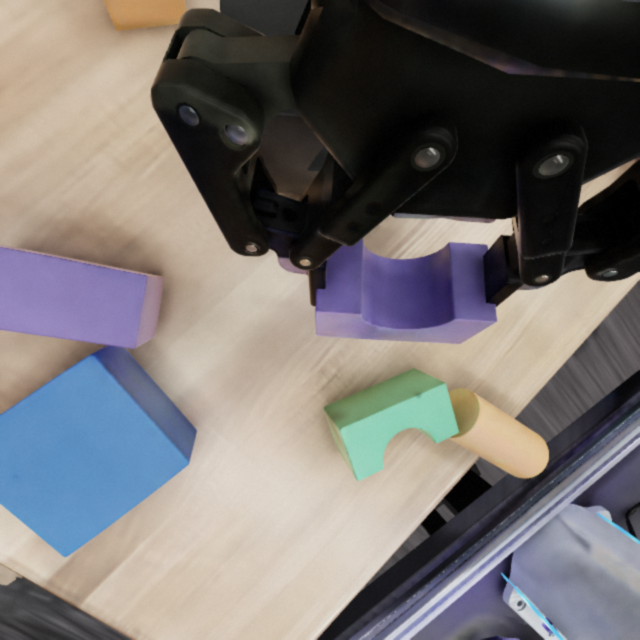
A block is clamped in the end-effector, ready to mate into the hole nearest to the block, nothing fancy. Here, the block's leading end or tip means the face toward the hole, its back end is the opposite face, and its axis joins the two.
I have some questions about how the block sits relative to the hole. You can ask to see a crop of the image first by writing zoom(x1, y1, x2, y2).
zoom(230, 100, 570, 440)
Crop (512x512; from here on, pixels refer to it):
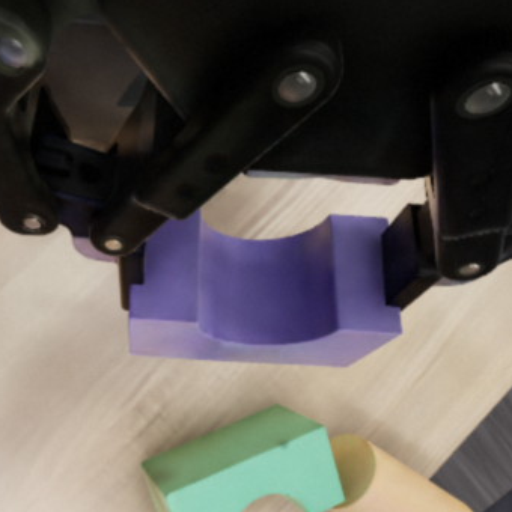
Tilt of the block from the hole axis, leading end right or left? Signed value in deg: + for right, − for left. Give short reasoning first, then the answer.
Leading end at (247, 240)
30 mm back along its center line: (247, 325)
If it were straight, that would be at (247, 329)
The difference has a component of 0.2 px right
At about 3.11 px/mm, that's 0.2 / 3.11 = 0.1 mm
Its back end leans asin(0.1 / 30) = 0° that way
Final answer: 0
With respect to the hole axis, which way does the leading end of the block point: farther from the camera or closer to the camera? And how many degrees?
Farther, 26°
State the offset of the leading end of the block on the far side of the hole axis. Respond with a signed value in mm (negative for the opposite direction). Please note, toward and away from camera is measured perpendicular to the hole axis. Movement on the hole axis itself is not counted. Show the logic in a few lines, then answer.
Leading end at (247, 240), hole at (247, 91)
Gap along the axis ≈ 46.2 mm
Pushed straight in, it lands at (246, 95)
Its miss has a component of 3.8 px farther from the camera
Scale that way ≈ 1.03 px/mm
Offset = 3.8 / 1.03 = 3.7 mm
Final answer: 3.7
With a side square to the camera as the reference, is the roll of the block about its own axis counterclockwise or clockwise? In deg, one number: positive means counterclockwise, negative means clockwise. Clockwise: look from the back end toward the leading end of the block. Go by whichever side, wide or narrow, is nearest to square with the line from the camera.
-12
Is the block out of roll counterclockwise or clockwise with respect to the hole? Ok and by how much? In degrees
Counterclockwise, 15°
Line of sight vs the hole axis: 72°
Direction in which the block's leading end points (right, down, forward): [0.07, -0.95, 0.31]
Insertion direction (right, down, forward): [-0.03, -0.99, -0.13]
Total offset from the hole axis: 3.7 mm
